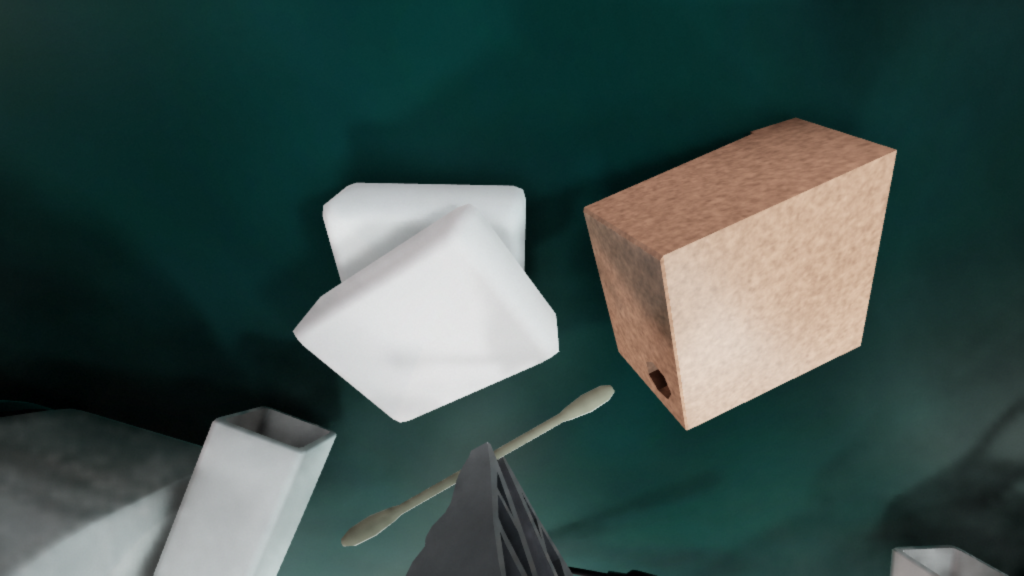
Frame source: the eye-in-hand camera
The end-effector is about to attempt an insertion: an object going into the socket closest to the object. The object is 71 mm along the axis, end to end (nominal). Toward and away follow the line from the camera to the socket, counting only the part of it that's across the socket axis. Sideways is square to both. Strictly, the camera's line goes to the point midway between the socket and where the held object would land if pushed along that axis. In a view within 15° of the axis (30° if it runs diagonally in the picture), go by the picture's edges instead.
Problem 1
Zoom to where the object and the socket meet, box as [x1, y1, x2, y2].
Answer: [460, 310, 680, 530]
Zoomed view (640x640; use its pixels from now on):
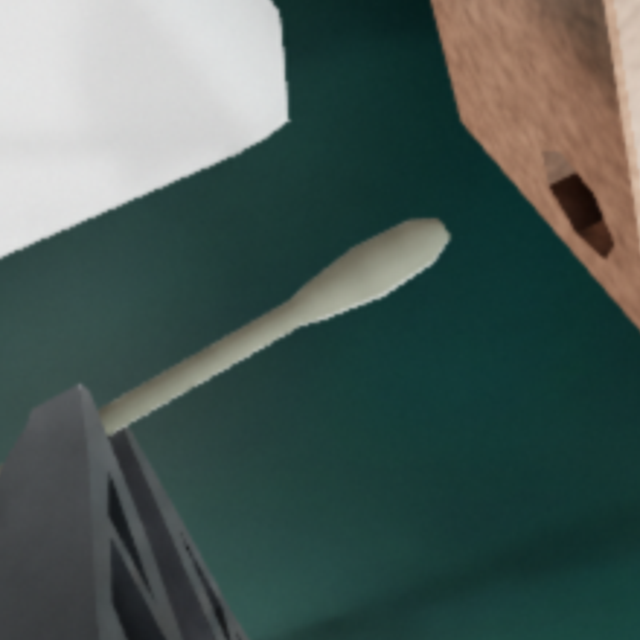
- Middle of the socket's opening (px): (576, 202)
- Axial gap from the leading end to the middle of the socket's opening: 11.7 mm
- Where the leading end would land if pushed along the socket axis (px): (567, 169)

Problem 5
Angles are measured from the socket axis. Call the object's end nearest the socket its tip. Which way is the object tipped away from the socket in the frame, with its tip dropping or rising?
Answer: rising

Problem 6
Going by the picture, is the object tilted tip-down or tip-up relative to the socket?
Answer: tip-up

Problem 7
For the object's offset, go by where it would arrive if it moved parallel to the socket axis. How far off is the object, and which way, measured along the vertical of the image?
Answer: 2.7 mm toward the top

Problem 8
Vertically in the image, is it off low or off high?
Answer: High

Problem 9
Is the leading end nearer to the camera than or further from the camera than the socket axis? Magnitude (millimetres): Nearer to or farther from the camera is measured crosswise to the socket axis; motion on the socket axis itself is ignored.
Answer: 2.5 mm nearer

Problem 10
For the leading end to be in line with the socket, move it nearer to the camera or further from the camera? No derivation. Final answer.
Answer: Further
